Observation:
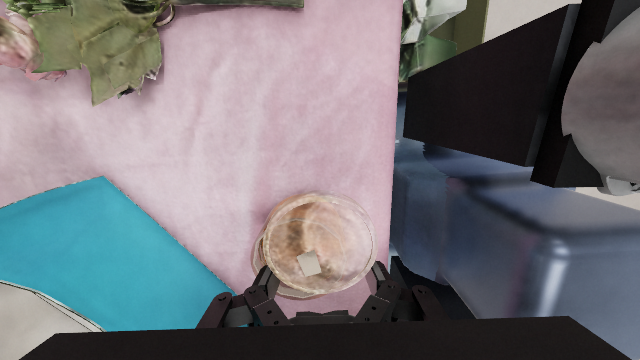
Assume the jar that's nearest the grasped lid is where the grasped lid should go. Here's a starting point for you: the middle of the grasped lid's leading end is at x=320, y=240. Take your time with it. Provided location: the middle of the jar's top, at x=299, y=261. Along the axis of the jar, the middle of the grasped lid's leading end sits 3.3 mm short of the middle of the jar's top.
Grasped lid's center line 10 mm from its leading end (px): x=320, y=248
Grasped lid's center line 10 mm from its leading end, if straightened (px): x=320, y=248
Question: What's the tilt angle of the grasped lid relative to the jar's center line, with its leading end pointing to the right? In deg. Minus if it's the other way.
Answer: -1
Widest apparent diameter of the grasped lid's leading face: 109 px
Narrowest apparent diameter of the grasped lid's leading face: 94 px
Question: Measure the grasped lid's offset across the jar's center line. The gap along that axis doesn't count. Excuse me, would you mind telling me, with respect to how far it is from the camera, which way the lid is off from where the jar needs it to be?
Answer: Too near the camera
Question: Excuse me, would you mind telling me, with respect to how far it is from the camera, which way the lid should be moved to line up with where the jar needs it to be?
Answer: Farther from the camera
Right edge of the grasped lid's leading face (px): x=374, y=244
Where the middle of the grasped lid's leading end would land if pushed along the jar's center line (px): x=320, y=238
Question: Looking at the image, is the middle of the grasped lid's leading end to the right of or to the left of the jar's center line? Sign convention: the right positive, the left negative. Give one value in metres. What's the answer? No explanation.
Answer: 0.0160
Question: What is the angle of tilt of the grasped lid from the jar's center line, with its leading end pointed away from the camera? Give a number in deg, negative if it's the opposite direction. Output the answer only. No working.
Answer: -1
